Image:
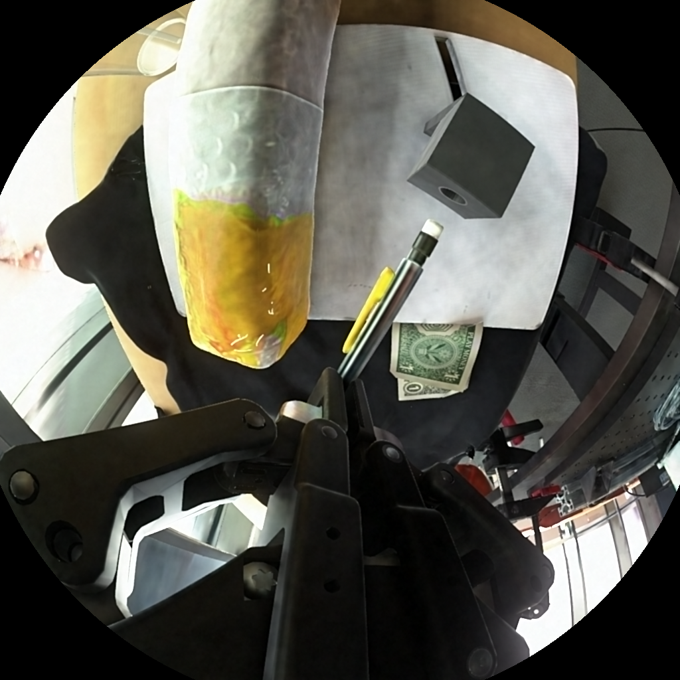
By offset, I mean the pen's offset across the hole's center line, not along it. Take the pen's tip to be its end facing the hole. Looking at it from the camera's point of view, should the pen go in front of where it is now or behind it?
behind
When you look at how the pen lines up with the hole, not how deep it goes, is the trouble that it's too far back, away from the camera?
No
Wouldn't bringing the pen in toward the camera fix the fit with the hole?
No
